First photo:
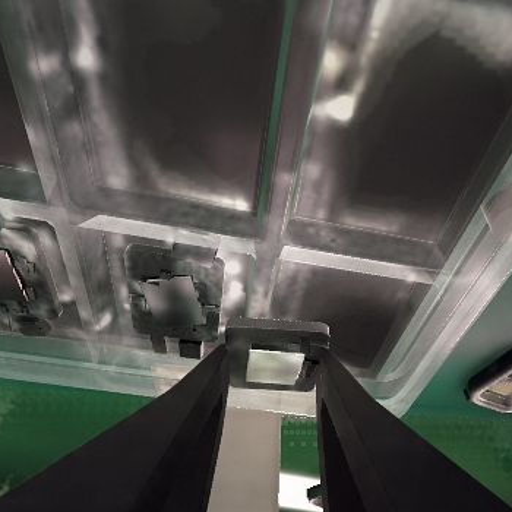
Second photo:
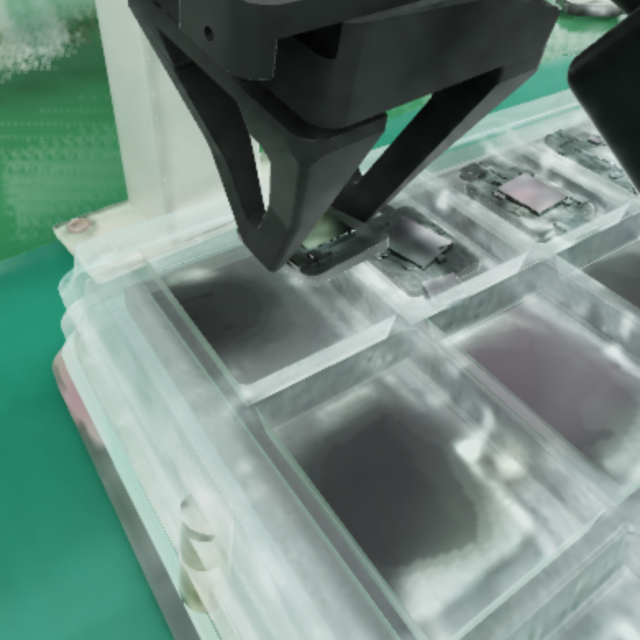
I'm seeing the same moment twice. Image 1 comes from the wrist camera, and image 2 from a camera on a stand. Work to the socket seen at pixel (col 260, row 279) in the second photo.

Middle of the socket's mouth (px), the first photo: [332, 347]
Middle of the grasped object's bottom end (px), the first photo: [274, 354]
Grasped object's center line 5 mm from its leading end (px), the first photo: [273, 368]
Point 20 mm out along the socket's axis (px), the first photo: [336, 404]
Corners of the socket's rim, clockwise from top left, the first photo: [280, 260], [442, 287], [367, 405], [250, 391]
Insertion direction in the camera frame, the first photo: [0.02, -0.63, 0.78]
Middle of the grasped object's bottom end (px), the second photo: [312, 242]
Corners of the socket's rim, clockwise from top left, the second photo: [138, 248], [275, 202], [395, 313], [240, 387]
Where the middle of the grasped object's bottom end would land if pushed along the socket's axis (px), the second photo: [312, 253]
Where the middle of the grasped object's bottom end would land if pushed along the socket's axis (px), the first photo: [275, 343]

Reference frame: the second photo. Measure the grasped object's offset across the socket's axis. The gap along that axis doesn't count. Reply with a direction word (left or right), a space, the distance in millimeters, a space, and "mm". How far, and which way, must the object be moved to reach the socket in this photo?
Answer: left 14.6 mm

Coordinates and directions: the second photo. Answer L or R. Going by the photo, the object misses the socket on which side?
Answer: R

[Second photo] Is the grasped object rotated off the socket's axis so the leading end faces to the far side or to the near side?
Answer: Near side

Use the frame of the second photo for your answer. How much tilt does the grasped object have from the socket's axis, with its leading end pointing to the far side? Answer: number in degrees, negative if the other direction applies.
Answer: -5

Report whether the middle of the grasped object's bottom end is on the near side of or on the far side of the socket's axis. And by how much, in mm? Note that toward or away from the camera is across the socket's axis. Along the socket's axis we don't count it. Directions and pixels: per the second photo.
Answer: 11.1 mm to the far side

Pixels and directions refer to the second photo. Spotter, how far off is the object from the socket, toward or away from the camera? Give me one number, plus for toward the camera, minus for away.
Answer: -11.1 mm

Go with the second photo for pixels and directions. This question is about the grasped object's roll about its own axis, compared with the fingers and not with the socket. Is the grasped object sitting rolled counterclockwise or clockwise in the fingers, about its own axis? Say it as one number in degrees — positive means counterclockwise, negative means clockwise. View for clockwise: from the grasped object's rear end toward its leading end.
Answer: -1

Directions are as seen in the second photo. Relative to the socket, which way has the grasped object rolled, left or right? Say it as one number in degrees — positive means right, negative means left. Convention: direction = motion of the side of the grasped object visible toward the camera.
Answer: 6

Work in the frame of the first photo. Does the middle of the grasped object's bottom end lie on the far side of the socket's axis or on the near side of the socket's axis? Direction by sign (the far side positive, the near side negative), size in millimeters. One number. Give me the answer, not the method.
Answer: -1.6

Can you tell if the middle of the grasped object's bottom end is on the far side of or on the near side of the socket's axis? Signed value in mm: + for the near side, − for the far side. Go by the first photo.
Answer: 1.6
